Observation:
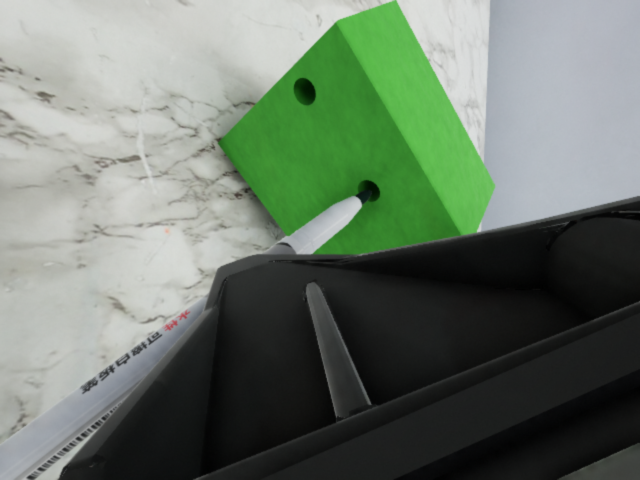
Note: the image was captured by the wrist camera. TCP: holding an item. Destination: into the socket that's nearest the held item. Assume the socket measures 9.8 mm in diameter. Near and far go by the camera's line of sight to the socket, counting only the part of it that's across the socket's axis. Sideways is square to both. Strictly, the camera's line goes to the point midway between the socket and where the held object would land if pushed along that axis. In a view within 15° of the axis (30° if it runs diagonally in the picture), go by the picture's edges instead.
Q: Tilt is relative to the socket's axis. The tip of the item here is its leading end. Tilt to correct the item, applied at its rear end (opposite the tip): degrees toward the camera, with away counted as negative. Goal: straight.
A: 9°
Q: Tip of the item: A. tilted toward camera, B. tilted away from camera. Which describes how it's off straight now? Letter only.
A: A
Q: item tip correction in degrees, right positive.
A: -9
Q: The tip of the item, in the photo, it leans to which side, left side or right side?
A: right
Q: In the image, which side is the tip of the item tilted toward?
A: Right
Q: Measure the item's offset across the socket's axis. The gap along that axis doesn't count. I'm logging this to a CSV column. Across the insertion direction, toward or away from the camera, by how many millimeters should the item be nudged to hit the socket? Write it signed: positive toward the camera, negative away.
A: -4
